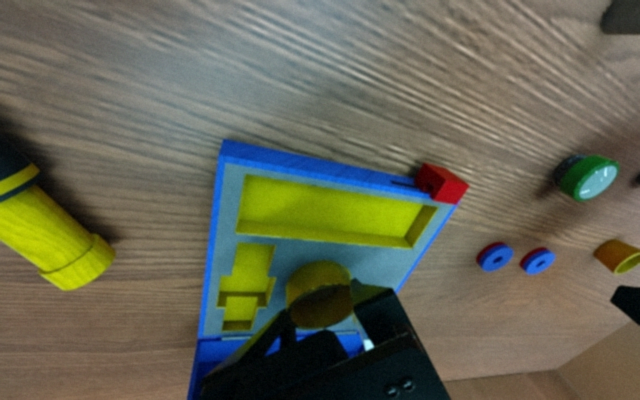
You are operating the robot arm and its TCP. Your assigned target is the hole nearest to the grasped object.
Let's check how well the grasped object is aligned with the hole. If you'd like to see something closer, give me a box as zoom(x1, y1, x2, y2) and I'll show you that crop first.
zoom(220, 190, 380, 350)
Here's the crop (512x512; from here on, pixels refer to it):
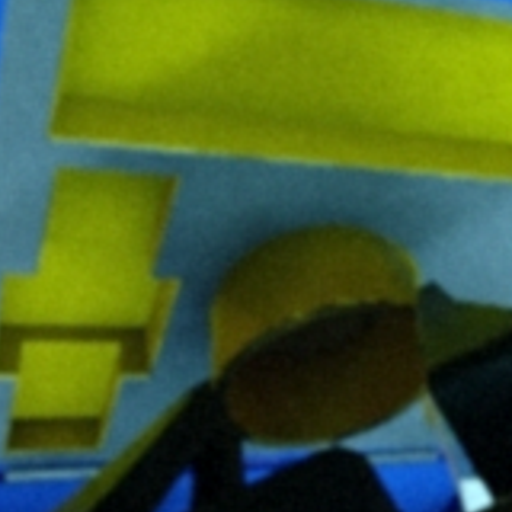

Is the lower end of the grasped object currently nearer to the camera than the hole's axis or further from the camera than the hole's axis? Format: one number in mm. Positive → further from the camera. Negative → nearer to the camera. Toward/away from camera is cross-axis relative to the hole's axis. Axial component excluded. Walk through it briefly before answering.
Leading end at (309, 289), hole at (317, 307)
Gap along the axis ≈ 3.1 mm
Pushed straight in, it lands at (307, 280)
Its miss has a component of 29.4 px nearer to the camera
Scale that way ≈ 2.33 px/mm
Offset = 29.4 / 2.33 = 12.6 mm
Final answer: -12.6

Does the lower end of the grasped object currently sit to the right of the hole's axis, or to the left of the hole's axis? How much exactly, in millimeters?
left, 0.9 mm

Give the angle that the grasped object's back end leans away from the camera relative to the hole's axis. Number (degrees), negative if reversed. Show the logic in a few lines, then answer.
If it were straight, the grasped object would be seen about 53° from end-on
It's seen about 54° from end-on
Its back end leans 54 - 53 = 1° further from the camera, so its leading end points nearer to the camera
Final answer: 1

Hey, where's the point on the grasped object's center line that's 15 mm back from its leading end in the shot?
(322, 339)

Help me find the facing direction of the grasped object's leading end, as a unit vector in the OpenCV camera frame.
[-0.22, -0.56, 0.80]

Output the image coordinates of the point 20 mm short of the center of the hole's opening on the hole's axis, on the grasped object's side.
(334, 372)

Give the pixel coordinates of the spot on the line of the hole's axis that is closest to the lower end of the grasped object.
(320, 317)

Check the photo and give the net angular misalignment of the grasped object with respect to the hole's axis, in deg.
1°
